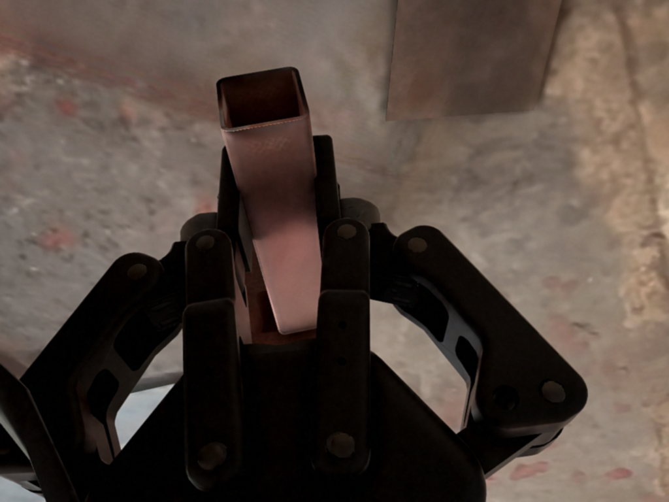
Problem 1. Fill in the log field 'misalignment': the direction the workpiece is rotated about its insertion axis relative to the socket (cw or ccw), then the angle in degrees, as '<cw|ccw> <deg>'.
ccw 10

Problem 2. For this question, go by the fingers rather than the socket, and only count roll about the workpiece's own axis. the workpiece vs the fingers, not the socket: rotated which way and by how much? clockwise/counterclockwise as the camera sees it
counterclockwise, 7°

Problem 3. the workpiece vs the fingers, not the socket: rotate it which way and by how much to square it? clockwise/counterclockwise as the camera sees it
clockwise, 7°

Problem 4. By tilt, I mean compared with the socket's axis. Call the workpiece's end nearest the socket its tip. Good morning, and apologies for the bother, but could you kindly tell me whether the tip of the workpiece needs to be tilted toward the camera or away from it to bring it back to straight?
Toward

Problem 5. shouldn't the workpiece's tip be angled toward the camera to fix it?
yes

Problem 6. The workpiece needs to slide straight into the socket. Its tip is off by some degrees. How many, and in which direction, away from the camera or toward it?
16 degrees, away from the camera.

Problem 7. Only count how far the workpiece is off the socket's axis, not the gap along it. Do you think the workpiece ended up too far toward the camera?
Yes

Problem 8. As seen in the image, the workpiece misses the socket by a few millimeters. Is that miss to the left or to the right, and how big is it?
To the right, 8.7 mm
